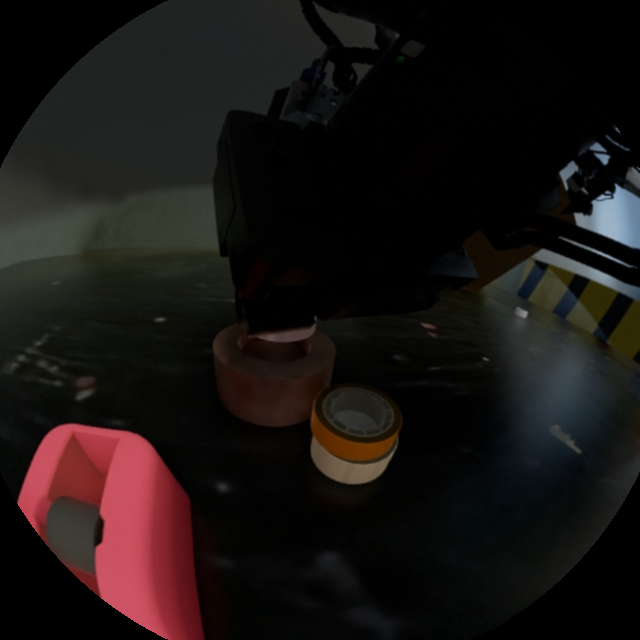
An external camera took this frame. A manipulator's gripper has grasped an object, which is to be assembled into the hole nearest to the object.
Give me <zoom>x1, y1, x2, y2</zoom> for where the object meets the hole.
<zoom>210, 270, 340, 400</zoom>
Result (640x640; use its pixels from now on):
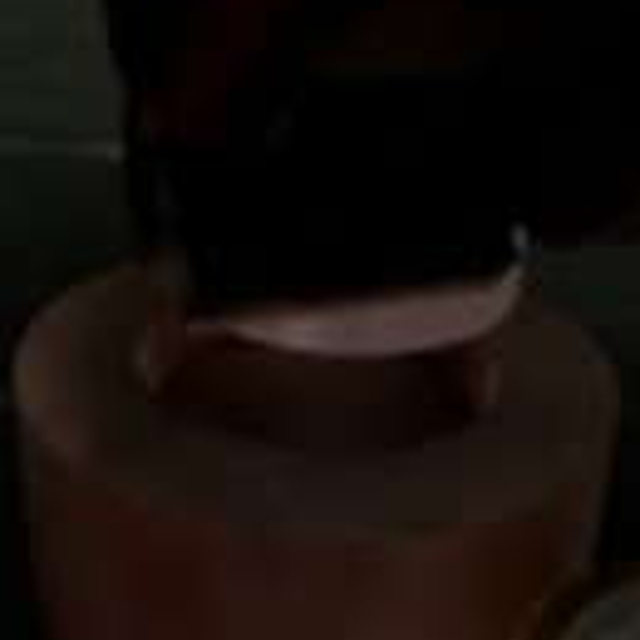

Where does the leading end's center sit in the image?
[342, 274]

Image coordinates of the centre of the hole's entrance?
[318, 355]

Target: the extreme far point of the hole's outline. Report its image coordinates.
[324, 280]

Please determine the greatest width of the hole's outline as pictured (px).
361 px

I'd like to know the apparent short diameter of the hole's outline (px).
171 px

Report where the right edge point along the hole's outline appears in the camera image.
[497, 366]

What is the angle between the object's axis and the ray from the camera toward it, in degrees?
67 deg

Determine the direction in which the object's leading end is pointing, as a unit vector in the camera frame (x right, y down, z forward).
[-0.12, 0.92, 0.36]

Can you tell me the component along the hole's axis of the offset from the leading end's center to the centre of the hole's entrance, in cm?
1.01 cm

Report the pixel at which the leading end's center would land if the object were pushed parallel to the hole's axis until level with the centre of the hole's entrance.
[337, 345]

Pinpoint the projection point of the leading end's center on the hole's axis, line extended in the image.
[323, 282]

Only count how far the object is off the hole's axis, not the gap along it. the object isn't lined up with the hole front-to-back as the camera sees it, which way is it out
back, away from the camera

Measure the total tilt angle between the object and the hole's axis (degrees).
1 deg
